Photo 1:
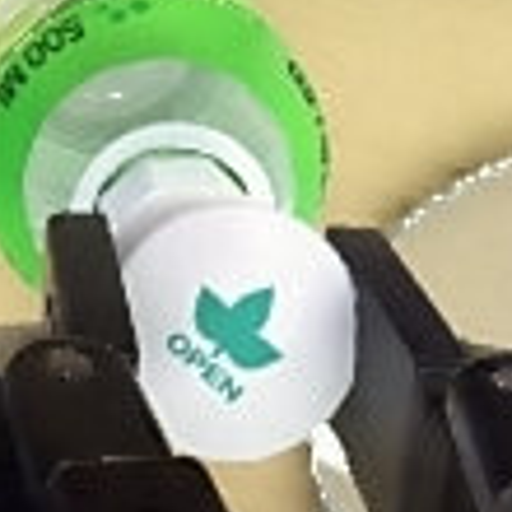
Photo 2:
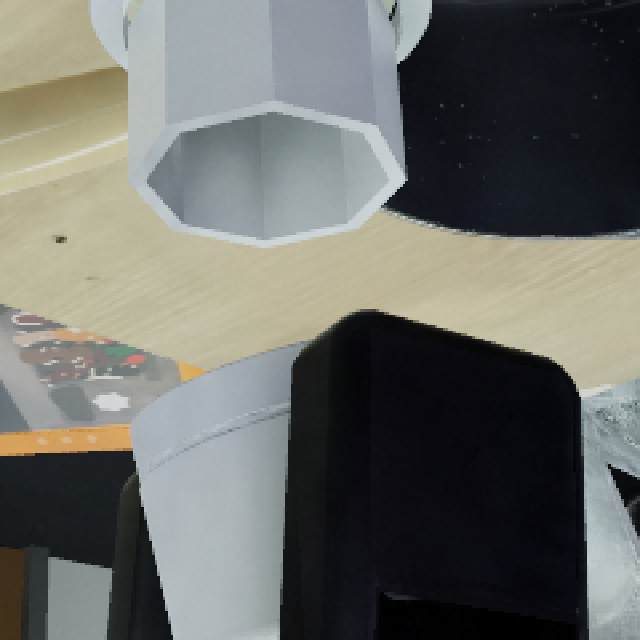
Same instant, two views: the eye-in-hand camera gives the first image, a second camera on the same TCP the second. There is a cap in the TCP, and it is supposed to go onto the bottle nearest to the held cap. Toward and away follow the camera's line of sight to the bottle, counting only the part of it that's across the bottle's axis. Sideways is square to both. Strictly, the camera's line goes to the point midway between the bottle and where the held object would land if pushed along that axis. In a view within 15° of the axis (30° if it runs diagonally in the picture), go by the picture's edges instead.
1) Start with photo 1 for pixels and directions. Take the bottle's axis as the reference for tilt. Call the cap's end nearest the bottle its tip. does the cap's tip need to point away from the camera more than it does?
no
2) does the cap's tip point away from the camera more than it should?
yes
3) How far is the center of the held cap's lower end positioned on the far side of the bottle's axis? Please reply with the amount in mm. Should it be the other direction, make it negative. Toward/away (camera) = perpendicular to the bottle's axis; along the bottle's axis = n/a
-2.2
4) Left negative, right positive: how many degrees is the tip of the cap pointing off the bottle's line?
-7°
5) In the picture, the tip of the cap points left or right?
left
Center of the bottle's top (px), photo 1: (187, 265)
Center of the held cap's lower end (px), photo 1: (202, 303)
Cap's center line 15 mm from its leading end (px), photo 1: (224, 322)
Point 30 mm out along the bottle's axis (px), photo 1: (216, 349)
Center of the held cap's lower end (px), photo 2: (303, 390)
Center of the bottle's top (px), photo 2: (268, 181)
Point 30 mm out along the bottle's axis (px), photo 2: (282, 498)
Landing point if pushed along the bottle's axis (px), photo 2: (293, 182)
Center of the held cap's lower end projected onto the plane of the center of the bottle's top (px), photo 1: (183, 251)
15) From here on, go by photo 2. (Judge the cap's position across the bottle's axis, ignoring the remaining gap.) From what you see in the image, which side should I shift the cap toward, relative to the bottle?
The left
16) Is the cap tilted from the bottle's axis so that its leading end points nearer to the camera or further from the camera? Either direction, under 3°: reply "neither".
Nearer
